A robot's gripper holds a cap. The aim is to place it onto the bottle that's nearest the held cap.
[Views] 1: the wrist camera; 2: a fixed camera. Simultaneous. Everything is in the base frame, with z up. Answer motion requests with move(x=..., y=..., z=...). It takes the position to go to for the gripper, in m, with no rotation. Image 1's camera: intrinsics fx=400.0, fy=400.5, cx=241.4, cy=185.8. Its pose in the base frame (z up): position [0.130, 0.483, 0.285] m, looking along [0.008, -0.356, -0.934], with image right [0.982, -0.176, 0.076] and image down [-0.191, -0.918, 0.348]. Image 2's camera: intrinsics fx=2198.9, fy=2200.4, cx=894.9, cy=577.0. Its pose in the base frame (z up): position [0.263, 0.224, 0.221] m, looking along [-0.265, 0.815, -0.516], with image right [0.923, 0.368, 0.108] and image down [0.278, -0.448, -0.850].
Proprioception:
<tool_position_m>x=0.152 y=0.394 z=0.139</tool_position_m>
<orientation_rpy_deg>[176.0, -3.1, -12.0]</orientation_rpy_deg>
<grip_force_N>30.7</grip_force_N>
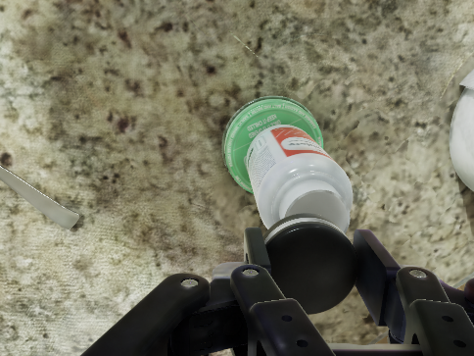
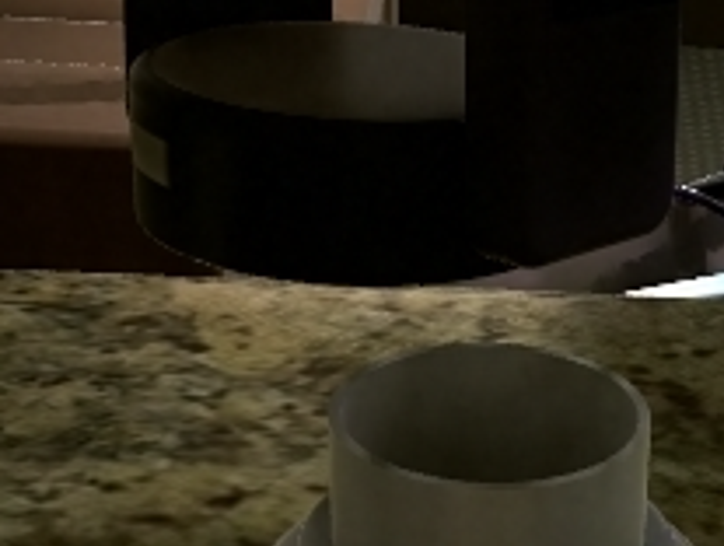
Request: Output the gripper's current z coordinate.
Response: 0.139
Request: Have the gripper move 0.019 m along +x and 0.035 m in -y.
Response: move(x=0.171, y=0.359, z=0.139)
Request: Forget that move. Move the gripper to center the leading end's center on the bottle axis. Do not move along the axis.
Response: move(x=0.164, y=0.399, z=0.139)
